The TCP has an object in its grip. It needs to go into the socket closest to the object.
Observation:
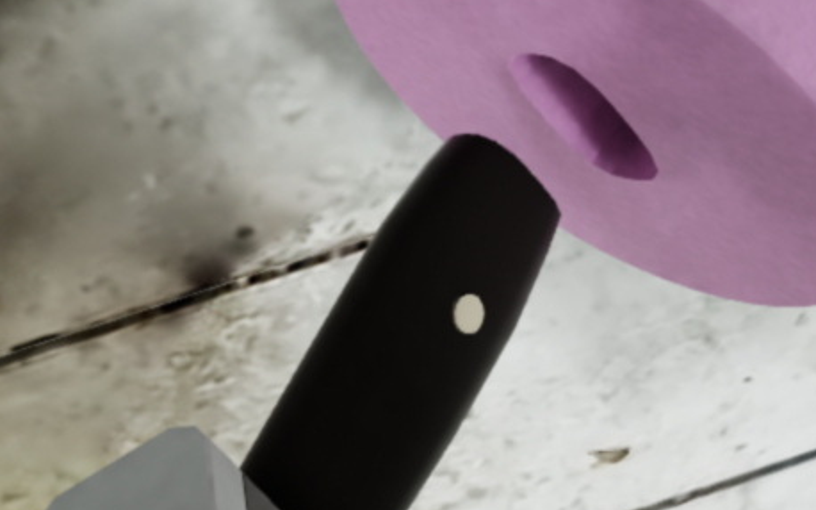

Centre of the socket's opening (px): (583, 119)
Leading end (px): (514, 172)
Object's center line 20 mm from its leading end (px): (425, 314)
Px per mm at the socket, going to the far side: 3.7
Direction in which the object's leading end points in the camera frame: [0.48, -0.75, 0.46]
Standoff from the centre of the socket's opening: 9.1 mm
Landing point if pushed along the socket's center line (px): (557, 110)
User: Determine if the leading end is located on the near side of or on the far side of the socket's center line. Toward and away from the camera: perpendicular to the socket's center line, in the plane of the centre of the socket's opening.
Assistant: Far side
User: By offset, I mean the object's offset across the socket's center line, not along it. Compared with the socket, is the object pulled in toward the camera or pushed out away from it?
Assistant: Pushed out
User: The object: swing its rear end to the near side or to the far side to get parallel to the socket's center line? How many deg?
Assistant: 10° to the far side
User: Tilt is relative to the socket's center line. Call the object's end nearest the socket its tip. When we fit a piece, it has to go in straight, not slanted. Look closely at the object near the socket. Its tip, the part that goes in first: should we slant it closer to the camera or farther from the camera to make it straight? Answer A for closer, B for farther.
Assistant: A
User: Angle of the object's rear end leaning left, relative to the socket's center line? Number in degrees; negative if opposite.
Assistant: -2
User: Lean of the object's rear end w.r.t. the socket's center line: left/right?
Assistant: Right
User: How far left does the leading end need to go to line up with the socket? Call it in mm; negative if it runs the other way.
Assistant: -2.9
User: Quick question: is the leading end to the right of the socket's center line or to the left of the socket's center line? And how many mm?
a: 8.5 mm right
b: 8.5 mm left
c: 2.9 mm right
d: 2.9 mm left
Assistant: d
